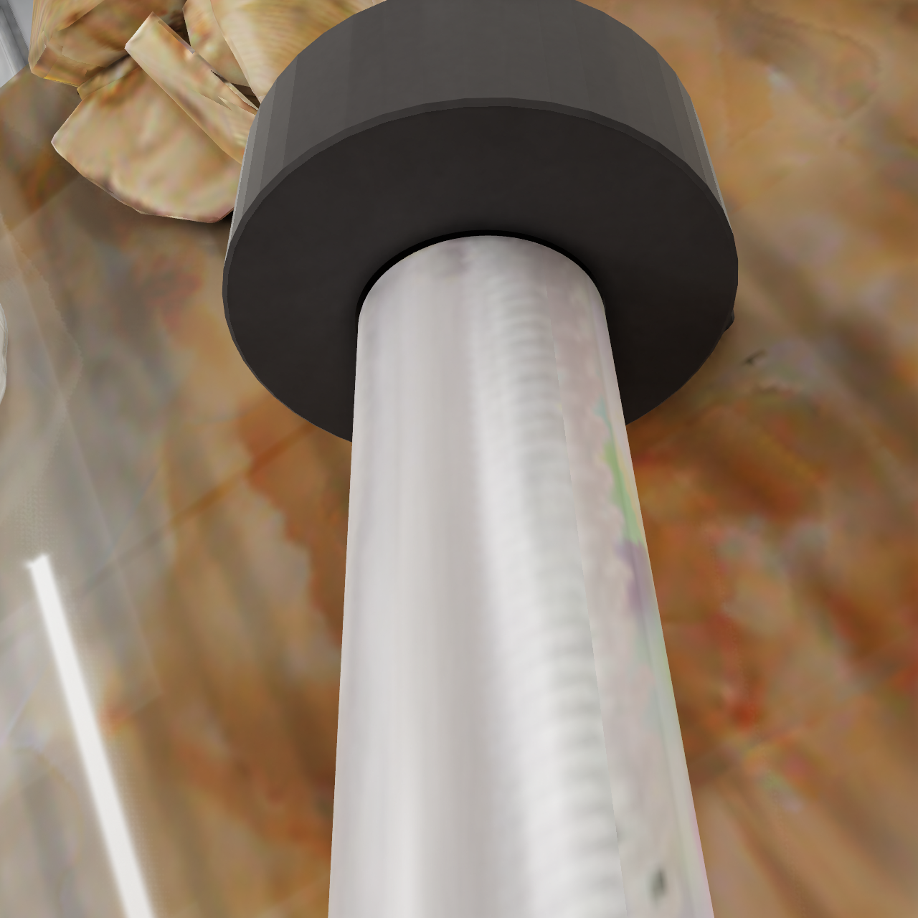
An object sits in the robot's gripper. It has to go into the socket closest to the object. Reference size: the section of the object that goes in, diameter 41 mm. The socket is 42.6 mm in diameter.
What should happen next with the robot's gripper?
Shift the object 1.9 mm farther from the camera. Then guide it straight in.

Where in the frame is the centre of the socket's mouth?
(480, 326)

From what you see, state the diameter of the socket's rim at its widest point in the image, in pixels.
251 px

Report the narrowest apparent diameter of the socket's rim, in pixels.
171 px

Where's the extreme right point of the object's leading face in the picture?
(603, 319)

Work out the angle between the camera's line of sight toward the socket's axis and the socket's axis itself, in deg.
48°

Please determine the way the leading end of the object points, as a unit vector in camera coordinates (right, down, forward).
[-0.03, -0.82, 0.57]

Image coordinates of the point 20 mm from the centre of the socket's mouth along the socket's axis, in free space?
(485, 420)

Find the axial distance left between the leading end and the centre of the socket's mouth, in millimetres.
2.0 mm

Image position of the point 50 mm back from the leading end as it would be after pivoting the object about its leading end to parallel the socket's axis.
(496, 602)

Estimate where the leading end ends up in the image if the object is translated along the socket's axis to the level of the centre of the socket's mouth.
(480, 318)
